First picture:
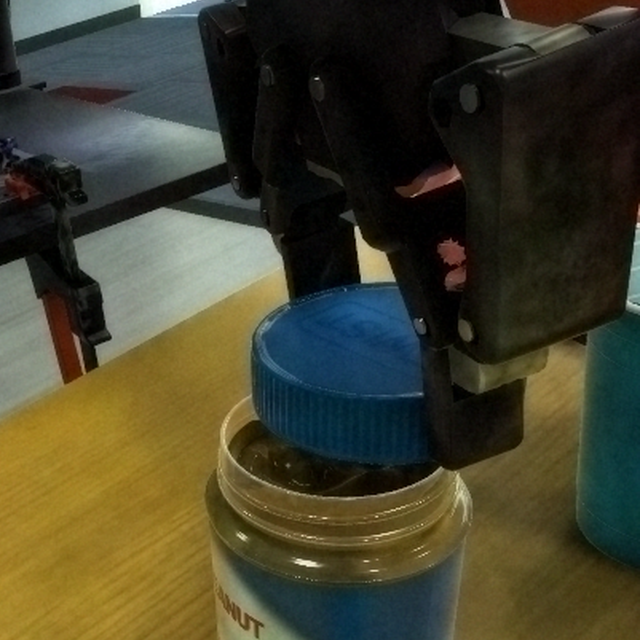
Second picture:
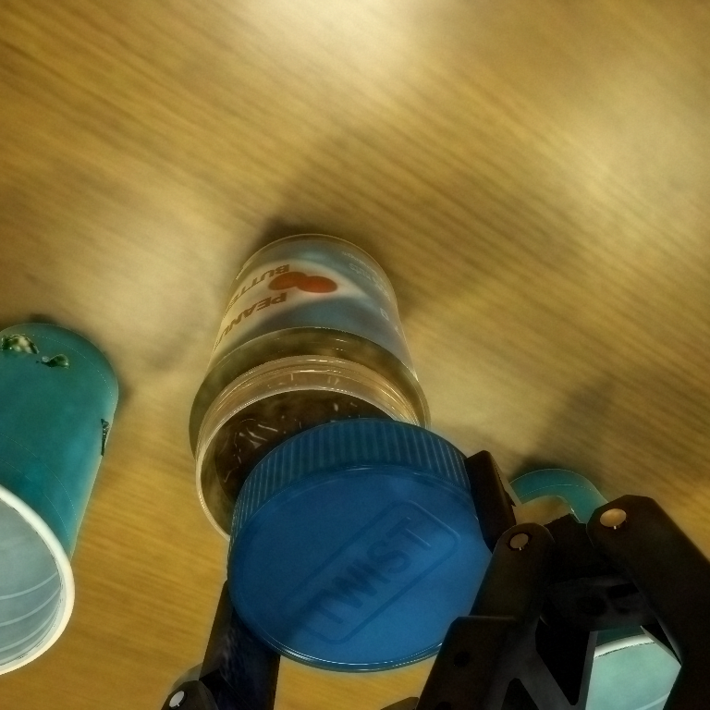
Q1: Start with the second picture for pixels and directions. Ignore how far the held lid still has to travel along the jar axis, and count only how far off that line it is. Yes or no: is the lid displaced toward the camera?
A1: No
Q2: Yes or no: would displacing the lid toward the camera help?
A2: Yes
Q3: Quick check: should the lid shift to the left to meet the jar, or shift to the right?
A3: It should shift to the left.
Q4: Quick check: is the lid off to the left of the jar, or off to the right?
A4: It's off to the right.
